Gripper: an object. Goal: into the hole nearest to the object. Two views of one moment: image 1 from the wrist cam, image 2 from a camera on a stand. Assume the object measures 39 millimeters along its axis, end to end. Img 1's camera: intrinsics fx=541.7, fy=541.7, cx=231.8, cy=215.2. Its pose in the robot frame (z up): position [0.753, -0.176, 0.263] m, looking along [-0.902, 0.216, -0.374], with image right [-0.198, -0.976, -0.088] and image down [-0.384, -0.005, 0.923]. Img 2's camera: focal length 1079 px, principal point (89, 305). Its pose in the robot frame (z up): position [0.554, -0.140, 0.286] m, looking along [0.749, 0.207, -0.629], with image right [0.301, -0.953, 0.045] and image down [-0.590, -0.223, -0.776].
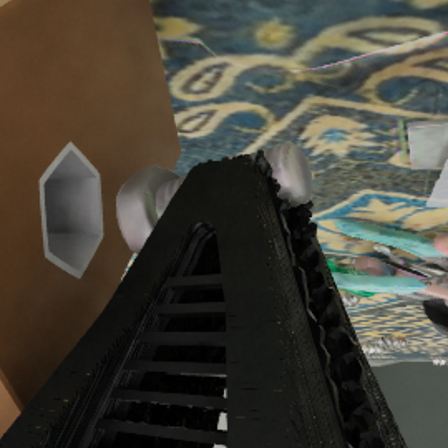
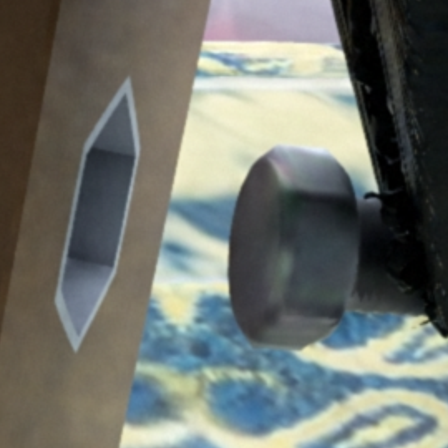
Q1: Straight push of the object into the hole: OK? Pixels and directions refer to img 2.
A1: No. Tilt the object's tail end 7° toward the bottom of the picture and 22° toward the viewer, pivoting on its leading end. Then guide it straight in.
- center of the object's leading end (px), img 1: (145, 219)
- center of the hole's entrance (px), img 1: (75, 211)
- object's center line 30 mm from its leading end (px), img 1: (261, 183)
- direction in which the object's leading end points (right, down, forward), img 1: [-0.84, 0.24, 0.50]
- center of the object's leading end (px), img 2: (251, 246)
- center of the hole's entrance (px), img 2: (101, 217)
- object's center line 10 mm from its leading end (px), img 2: (342, 253)
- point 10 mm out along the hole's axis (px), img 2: (190, 236)
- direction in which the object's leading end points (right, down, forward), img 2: [-0.99, -0.07, -0.15]
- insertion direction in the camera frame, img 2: [-0.95, -0.22, 0.21]
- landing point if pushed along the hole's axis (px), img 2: (98, 213)
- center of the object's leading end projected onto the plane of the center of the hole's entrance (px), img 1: (76, 218)
